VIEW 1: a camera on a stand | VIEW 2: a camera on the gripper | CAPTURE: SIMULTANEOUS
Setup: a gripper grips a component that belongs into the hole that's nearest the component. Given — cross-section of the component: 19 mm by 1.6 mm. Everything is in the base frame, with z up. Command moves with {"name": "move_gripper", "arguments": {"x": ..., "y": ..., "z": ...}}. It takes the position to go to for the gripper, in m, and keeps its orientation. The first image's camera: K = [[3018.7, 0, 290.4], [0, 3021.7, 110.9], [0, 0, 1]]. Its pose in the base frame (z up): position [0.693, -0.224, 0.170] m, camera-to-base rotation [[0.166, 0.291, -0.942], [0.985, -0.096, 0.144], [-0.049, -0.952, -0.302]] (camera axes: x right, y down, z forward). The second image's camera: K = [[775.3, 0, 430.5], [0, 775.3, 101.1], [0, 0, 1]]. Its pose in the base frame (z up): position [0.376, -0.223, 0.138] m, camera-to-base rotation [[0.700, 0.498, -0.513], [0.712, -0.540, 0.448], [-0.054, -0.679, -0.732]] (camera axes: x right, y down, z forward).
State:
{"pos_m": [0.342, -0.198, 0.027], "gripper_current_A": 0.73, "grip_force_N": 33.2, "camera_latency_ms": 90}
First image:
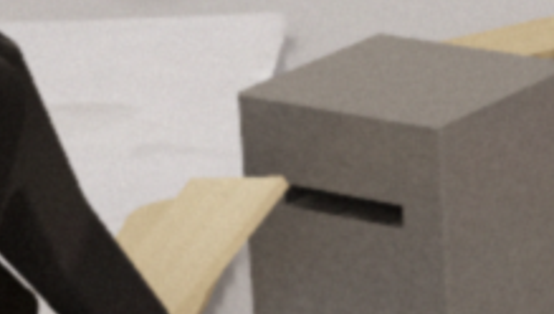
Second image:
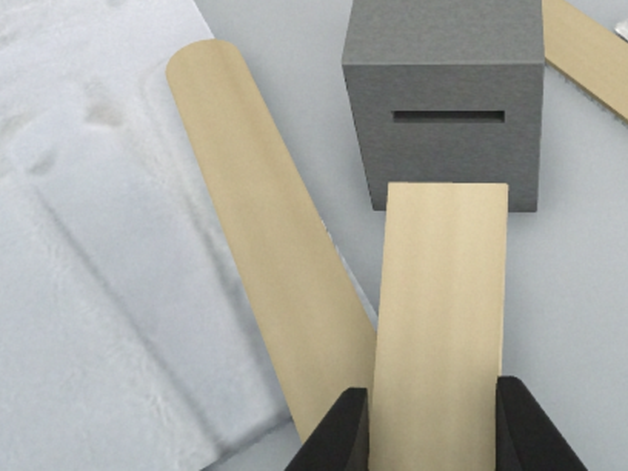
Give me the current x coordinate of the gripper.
0.342

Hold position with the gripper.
{"name": "move_gripper", "arguments": {"x": 0.342, "y": -0.198, "z": 0.027}}

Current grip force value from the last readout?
33.2 N

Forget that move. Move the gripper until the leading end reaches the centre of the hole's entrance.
{"name": "move_gripper", "arguments": {"x": 0.325, "y": -0.182, "z": 0.016}}
